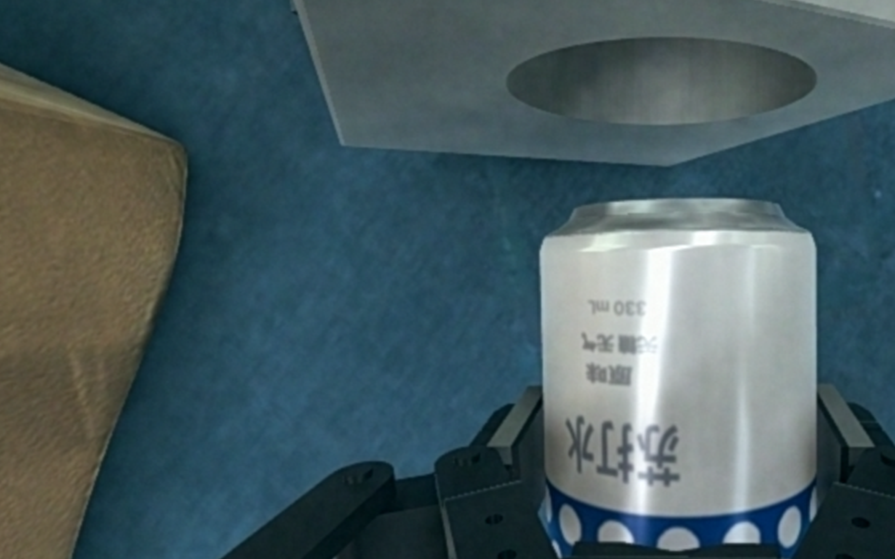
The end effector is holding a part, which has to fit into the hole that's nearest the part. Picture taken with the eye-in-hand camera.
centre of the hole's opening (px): (660, 91)
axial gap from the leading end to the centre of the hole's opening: 25.3 mm
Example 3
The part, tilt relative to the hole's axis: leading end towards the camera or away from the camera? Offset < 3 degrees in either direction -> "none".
none
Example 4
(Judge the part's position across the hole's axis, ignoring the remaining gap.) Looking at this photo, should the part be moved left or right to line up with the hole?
It should be moved left.
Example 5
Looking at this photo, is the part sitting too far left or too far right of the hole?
It's sitting too far right.
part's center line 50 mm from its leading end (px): (678, 413)
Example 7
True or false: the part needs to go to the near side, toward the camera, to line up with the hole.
True
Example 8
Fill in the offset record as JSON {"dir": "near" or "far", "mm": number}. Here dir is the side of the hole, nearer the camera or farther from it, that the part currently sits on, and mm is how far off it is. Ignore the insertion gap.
{"dir": "far", "mm": 8.3}
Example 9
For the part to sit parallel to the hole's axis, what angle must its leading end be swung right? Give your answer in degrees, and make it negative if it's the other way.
0
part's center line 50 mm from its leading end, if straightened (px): (676, 412)
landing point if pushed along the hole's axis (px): (675, 101)
